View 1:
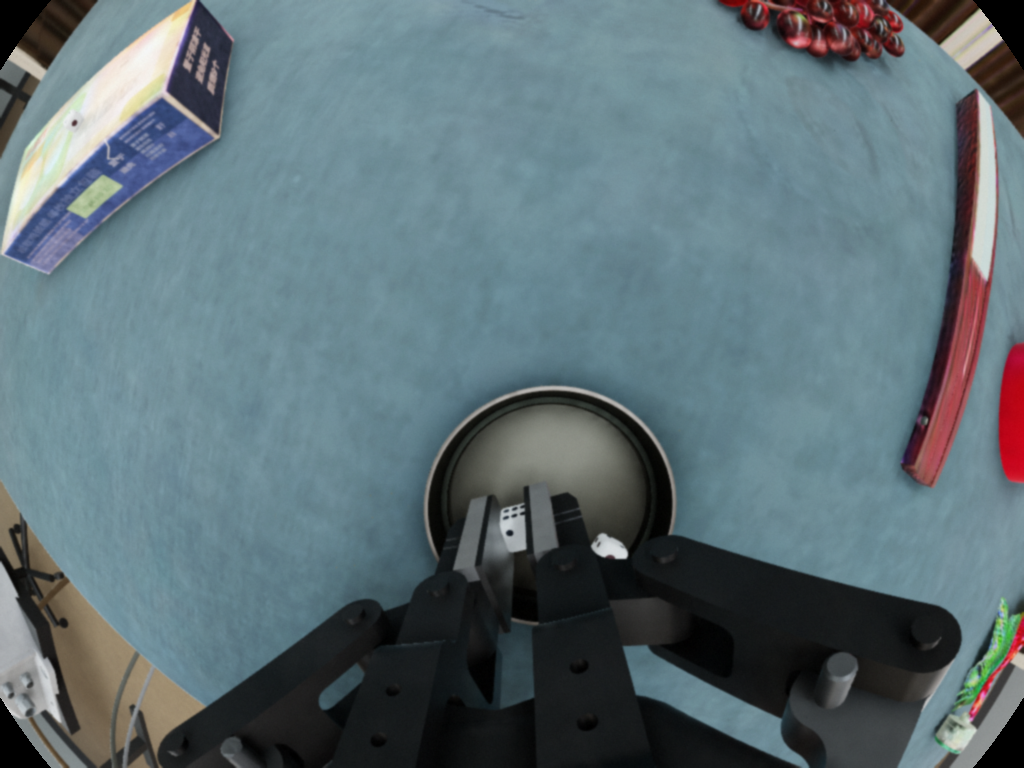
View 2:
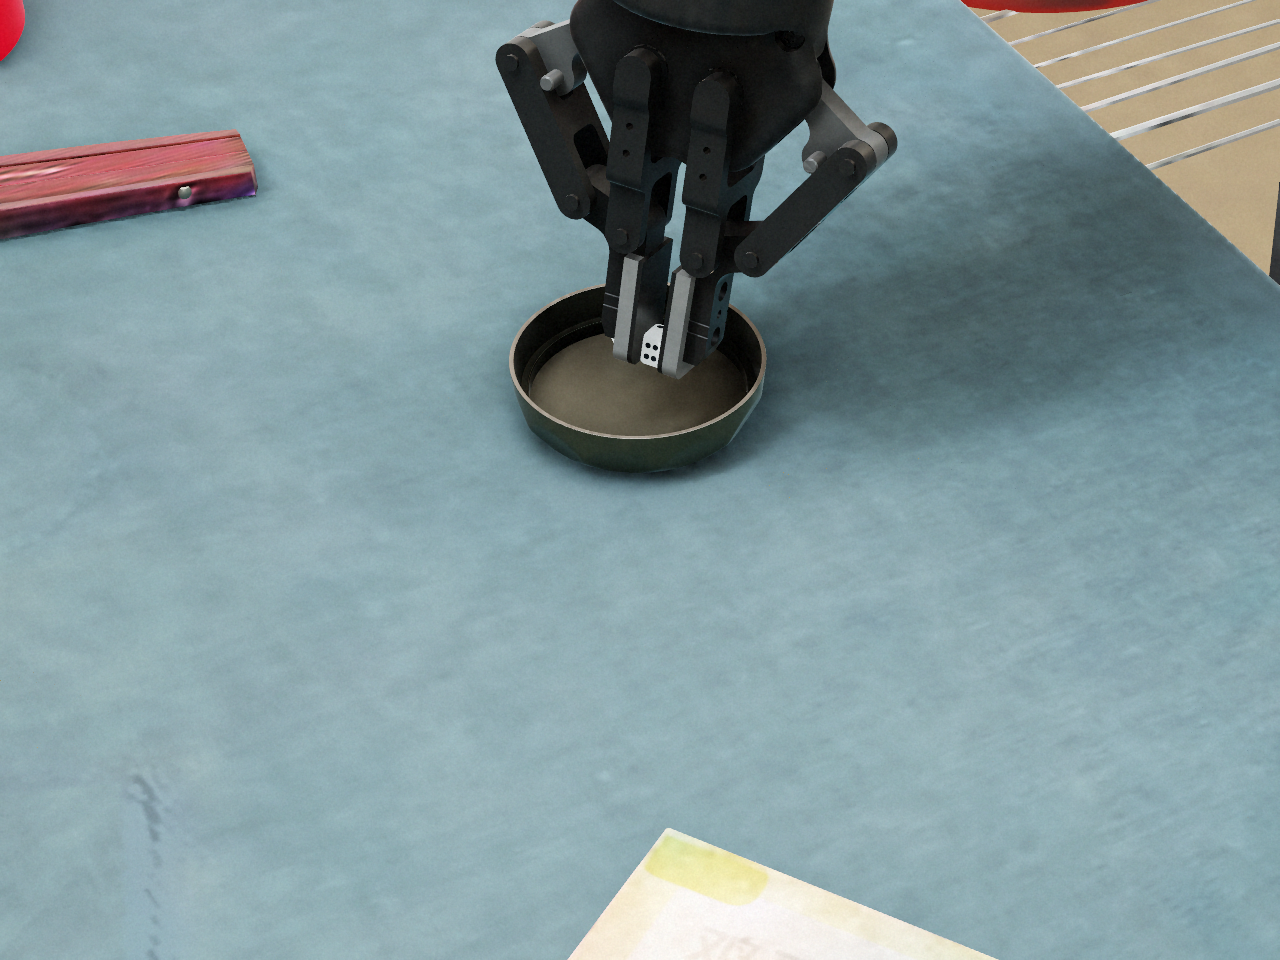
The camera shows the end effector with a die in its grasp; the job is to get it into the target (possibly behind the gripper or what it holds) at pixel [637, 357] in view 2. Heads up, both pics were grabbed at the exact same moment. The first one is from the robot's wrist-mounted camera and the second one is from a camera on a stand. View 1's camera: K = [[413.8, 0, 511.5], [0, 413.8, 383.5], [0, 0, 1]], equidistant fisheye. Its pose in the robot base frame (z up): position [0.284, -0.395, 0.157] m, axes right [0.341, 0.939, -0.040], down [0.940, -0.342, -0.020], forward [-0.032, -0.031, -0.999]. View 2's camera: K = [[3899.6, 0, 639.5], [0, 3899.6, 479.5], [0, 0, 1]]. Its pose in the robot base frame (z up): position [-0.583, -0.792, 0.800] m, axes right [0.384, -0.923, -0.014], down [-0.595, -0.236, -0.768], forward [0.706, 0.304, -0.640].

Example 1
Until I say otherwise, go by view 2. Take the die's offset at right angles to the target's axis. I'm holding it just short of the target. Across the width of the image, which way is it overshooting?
To the right.

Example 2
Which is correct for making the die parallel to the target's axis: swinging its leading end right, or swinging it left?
right

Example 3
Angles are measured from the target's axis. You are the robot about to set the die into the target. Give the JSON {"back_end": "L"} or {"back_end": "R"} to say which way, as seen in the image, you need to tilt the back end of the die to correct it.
{"back_end": "L"}

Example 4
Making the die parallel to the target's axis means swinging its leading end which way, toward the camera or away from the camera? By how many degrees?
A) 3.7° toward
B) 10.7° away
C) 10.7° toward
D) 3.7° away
B

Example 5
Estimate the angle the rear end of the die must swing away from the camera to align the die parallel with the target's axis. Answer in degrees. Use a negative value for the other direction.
-10.7

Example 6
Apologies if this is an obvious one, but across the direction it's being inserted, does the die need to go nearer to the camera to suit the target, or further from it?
further

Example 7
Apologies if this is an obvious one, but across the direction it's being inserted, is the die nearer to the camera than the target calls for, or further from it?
nearer
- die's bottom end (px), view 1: [520, 517]
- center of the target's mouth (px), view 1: [552, 516]
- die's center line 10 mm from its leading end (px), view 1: [520, 535]
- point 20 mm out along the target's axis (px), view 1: [556, 537]
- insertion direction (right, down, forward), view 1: [0.04, 0.02, 1.00]
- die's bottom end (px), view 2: [659, 362]
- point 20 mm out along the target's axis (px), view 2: [636, 307]
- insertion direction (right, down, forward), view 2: [0.01, 0.77, 0.64]
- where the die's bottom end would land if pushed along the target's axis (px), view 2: [659, 371]
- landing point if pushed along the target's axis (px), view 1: [520, 514]

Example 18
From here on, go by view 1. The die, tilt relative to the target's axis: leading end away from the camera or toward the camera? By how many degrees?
13.8° toward

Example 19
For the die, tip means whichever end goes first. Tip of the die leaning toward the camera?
Yes
